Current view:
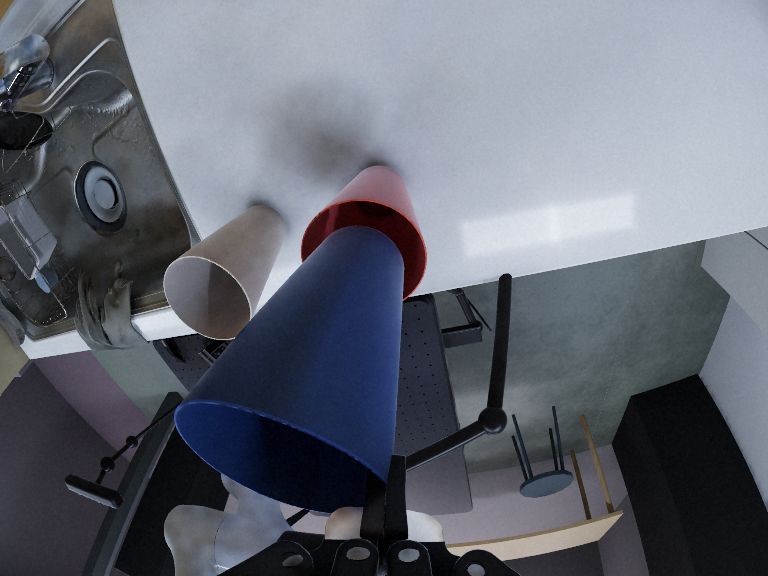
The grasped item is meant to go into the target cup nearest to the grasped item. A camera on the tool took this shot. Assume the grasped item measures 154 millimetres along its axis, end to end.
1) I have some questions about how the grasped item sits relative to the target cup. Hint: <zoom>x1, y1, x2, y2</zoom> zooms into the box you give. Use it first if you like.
<zoom>200, 100, 600, 500</zoom>
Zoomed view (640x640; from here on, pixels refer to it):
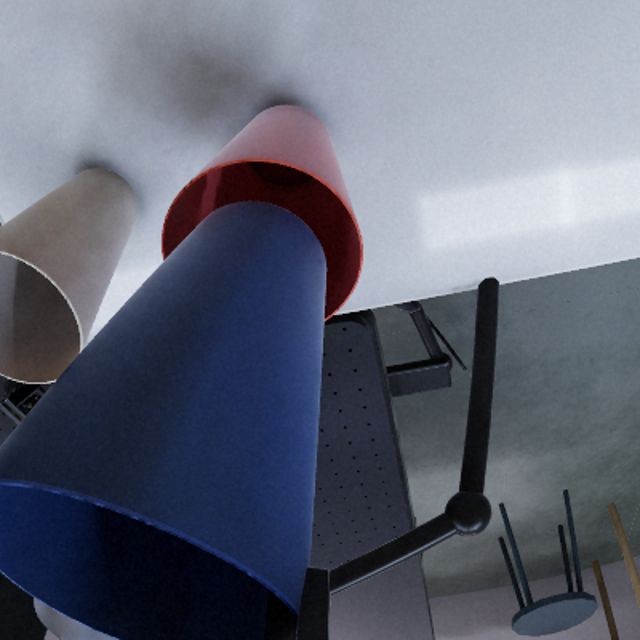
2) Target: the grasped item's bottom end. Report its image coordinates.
x=258, y=261
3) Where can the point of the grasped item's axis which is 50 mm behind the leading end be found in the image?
x=227, y=332
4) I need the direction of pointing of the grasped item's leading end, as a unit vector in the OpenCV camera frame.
[0.17, -0.58, 0.80]
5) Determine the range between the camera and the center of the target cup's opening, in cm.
24.9 cm
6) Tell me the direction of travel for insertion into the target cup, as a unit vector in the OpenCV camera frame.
[0.07, -0.56, 0.83]
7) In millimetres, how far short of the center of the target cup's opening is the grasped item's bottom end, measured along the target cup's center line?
5.8 mm
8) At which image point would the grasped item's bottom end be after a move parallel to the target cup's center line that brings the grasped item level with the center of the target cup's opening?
x=260, y=254
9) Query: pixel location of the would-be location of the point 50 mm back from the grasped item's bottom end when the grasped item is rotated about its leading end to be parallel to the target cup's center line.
x=241, y=330
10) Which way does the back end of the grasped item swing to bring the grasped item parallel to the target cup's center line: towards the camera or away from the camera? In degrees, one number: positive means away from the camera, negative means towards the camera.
-3.2
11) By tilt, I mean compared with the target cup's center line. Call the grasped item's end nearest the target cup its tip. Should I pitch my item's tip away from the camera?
Yes.
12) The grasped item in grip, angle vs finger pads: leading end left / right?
right
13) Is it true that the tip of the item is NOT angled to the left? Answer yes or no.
yes
